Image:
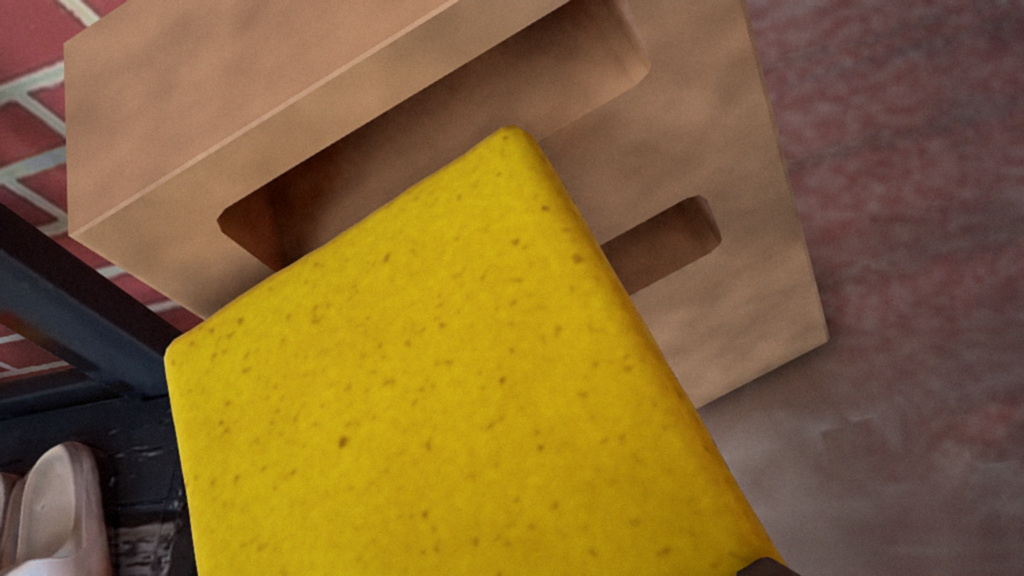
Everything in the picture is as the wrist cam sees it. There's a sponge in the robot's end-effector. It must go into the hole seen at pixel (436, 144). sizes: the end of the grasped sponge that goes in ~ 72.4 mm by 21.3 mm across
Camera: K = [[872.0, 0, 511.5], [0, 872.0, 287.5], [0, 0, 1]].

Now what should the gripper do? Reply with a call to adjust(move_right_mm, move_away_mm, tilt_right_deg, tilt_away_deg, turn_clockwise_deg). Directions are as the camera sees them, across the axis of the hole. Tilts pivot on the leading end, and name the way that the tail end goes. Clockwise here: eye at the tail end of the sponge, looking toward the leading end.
adjust(17.9, -15.5, -3, 0, 1)
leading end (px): (361,258)
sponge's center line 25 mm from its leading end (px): (403,373)
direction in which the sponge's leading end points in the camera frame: [-0.36, -0.73, 0.58]
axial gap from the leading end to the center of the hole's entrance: 4.9 mm
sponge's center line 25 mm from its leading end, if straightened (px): (395,377)
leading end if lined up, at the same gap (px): (444,165)
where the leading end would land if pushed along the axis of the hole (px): (355,238)
